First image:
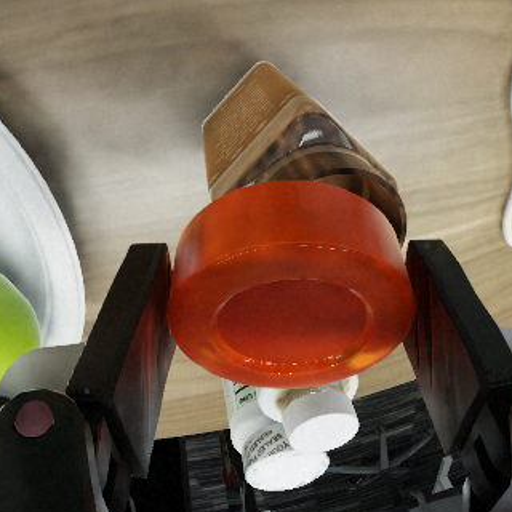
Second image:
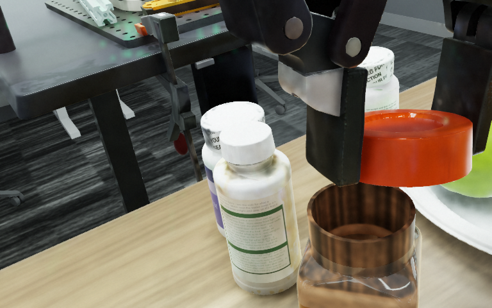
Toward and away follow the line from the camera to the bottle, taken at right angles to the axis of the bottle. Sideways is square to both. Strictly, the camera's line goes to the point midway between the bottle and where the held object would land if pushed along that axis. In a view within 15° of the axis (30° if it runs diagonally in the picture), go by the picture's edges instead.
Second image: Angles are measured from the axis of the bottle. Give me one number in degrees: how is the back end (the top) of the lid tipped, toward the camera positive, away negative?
-14.6°
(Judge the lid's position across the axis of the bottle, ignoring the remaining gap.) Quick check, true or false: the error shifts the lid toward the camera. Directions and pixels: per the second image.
False
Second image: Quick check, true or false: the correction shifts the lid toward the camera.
True
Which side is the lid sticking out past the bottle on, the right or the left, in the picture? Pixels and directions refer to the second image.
right
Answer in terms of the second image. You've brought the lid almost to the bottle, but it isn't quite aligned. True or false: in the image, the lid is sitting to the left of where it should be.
False
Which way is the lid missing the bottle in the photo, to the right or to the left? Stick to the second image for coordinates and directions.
It's missing it to the right.
